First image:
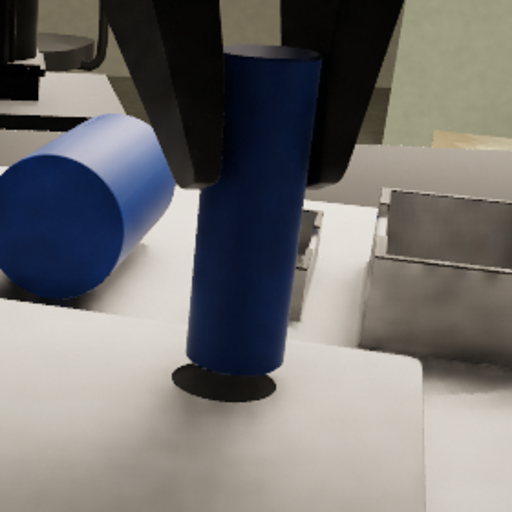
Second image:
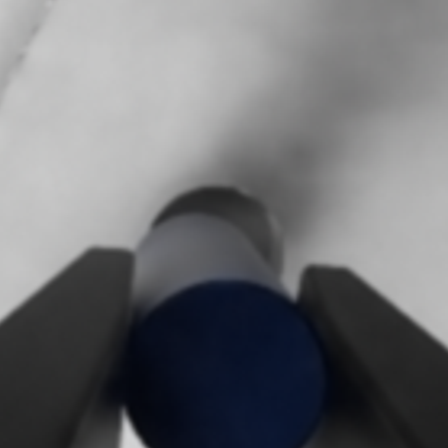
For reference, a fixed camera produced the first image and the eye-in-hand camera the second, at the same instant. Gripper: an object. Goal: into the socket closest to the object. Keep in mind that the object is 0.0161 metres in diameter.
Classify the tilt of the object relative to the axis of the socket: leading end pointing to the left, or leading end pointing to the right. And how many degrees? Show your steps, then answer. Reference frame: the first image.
Leading end at [234, 358]
30 mm back along its center line: [253, 178]
If it were straight, that would be at [255, 178]
The difference has a component of 2.4 px to the left
At about 6.56 px/mm, that's 2.4 / 6.56 = 0.4 mm
Its back end leans asin(0.4 / 30) = 1° that way, so its leading end points to the right
Answer: 1° right
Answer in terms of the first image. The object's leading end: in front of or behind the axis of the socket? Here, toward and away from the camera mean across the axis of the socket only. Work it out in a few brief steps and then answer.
Leading end at [234, 358], socket at [223, 380]
Gap along the axis ≈ 2.7 mm
Pushed straight in, it lands at [232, 373]
Its miss has a component of 7.8 px away from the viewer
Scale that way ≈ 2.29 px/mm
Offset = 7.8 / 2.29 = 3.4 mm
Answer: Behind
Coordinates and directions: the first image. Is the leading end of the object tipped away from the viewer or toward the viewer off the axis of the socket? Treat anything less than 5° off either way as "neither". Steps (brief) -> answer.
Leading end at [234, 358]
30 mm back along its center line: [253, 178]
If it were straight, that would be at [255, 178]
The difference has a component of 0.4 px toward the viewer
At about 1.42 px/mm, that's 0.4 / 1.42 = 0.3 mm
Its back end leans asin(0.3 / 30) = 1° that way, so its leading end points away from the viewer
Answer: neither
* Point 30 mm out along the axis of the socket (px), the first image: [244, 200]
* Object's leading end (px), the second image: [194, 280]
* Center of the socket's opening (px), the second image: [215, 256]
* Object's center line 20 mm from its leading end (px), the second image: [204, 312]
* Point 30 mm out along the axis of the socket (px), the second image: [232, 300]
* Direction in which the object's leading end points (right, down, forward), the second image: [-0.06, -0.22, 0.97]
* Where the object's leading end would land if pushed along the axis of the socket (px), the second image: [193, 276]
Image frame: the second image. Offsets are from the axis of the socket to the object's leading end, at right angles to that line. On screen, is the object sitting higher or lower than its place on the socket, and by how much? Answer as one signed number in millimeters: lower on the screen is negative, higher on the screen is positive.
-2.5 mm
